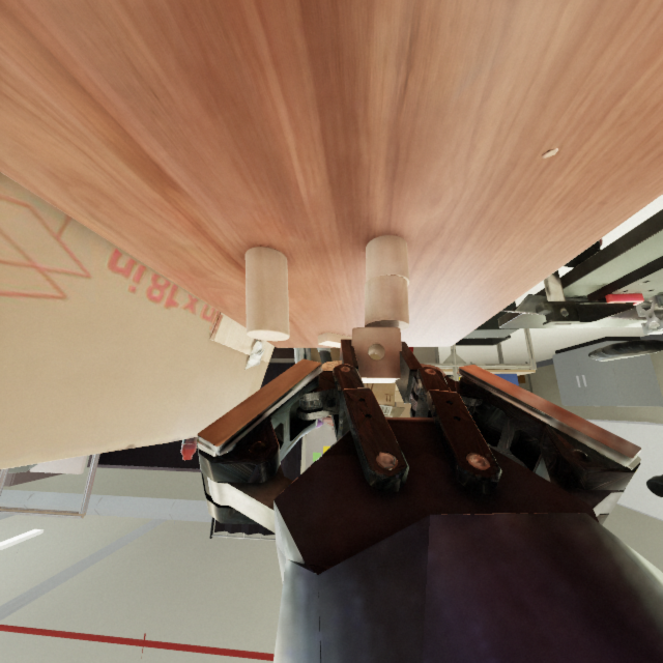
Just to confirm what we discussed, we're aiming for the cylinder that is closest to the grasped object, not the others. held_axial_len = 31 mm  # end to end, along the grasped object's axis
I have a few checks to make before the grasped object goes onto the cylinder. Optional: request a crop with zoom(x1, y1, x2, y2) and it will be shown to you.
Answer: zoom(330, 290, 440, 400)
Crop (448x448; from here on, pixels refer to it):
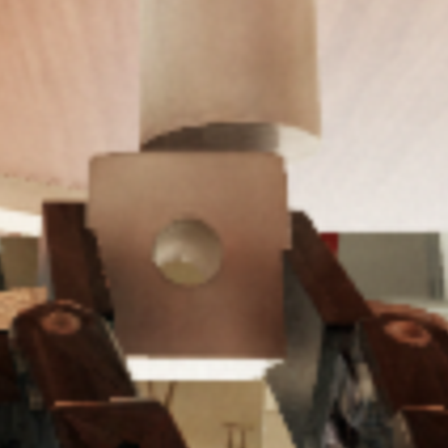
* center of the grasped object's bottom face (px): (180, 177)
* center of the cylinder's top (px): (229, 151)
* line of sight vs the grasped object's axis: 74 deg
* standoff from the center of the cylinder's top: 4 mm
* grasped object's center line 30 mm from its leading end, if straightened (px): (184, 368)
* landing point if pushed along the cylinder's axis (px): (179, 153)

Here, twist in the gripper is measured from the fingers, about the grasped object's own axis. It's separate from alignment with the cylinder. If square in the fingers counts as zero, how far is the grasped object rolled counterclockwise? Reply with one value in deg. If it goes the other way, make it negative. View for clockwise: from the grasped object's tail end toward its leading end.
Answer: 7

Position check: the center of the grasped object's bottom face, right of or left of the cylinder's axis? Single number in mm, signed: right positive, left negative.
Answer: -8

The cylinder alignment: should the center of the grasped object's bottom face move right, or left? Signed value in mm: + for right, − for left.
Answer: 8

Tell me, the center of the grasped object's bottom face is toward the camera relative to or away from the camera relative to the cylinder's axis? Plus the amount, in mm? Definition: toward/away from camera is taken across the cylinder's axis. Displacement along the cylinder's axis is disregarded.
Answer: Unclear from this view: probably between 2 mm toward and 9 mm away. A closer look or another angle would help.
